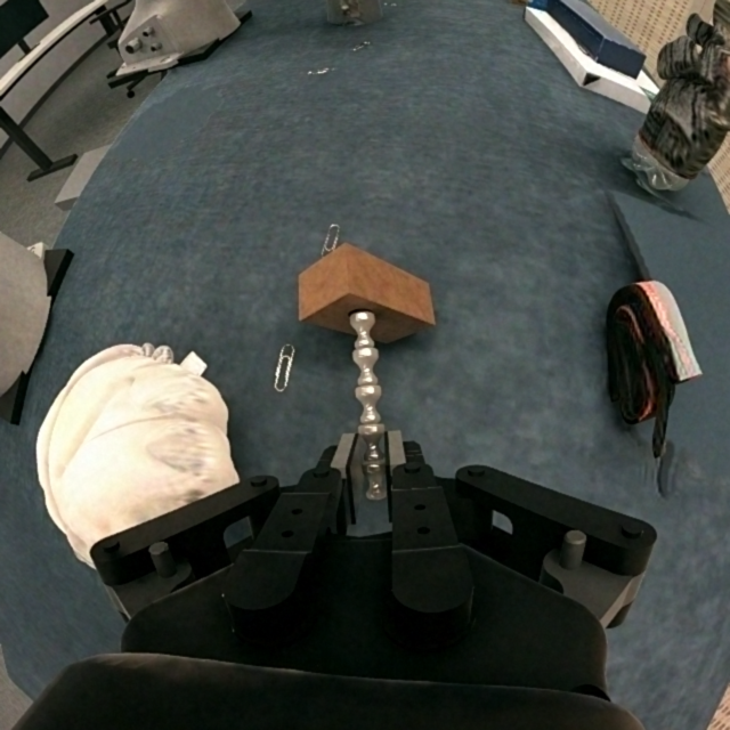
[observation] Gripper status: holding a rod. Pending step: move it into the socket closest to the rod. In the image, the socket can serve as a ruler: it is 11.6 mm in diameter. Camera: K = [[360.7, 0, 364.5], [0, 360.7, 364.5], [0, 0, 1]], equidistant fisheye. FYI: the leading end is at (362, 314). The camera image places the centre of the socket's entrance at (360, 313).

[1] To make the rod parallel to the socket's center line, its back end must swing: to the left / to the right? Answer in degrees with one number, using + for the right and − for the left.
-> 0
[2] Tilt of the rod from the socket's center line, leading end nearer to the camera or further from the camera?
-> nearer
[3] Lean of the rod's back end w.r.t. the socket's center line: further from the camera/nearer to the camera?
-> further
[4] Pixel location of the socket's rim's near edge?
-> (360, 308)
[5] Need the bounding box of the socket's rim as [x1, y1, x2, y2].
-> [347, 308, 373, 318]
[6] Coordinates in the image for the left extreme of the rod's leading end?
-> (349, 315)
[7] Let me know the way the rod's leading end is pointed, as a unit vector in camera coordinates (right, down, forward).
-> [-0.08, -0.98, 0.18]
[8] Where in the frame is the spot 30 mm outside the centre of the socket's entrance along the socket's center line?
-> (366, 377)
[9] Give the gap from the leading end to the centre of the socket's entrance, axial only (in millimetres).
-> 2.3
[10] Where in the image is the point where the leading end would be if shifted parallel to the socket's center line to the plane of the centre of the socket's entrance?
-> (361, 310)
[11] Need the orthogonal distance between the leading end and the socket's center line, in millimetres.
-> 4.0
